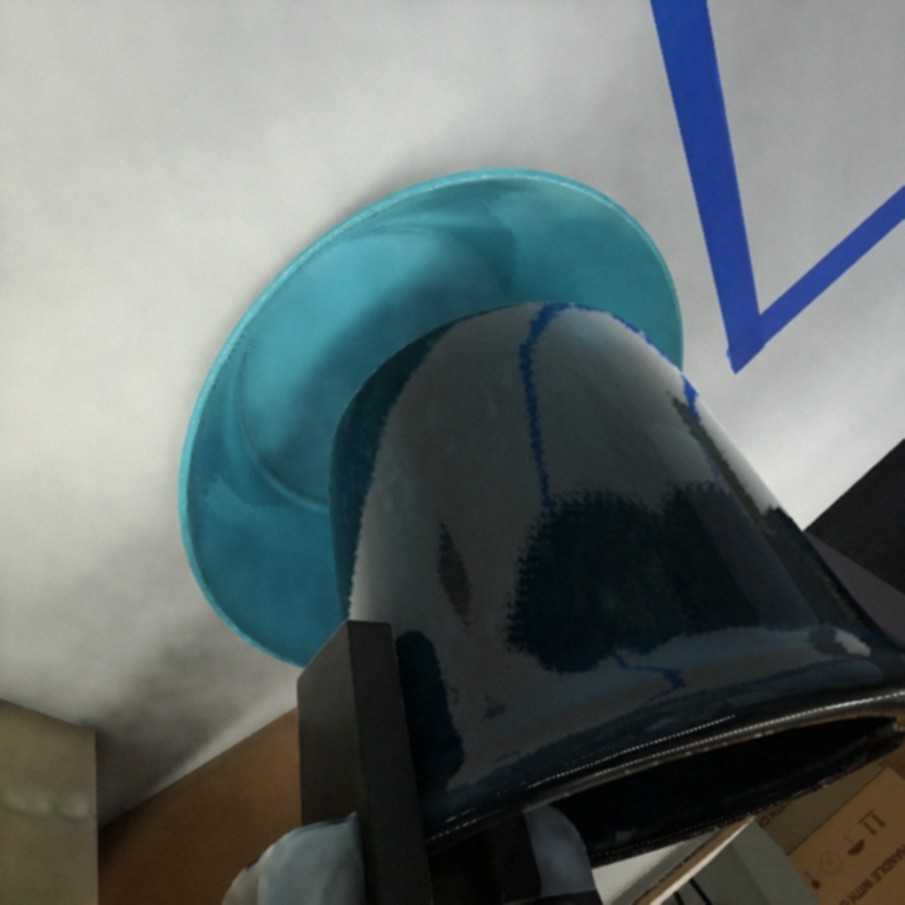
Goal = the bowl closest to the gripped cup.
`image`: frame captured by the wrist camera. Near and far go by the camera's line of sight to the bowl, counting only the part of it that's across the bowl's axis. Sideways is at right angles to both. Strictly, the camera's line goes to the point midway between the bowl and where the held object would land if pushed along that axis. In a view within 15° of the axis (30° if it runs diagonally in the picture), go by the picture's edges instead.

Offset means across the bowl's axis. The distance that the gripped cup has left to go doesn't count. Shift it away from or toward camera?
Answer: Away
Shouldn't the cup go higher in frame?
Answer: No
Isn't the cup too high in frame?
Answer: Yes
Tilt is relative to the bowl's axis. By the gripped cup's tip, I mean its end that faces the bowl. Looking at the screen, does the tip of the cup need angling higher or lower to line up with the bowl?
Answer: Lower
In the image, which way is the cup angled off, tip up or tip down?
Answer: Tip up
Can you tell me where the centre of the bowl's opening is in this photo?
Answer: [475, 471]
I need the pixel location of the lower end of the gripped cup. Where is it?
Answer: [502, 446]
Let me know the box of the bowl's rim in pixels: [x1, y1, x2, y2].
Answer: [189, 182, 679, 669]
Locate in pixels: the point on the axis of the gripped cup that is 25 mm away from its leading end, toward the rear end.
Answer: [530, 518]
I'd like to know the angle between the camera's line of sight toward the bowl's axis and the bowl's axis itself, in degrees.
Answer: 45°
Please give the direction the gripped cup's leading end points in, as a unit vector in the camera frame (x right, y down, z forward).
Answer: [-0.22, -0.72, 0.66]
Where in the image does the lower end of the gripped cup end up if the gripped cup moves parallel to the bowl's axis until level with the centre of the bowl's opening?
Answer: [470, 417]
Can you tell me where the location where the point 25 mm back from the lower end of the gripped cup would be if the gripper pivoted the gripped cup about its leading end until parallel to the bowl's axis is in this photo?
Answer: [555, 496]
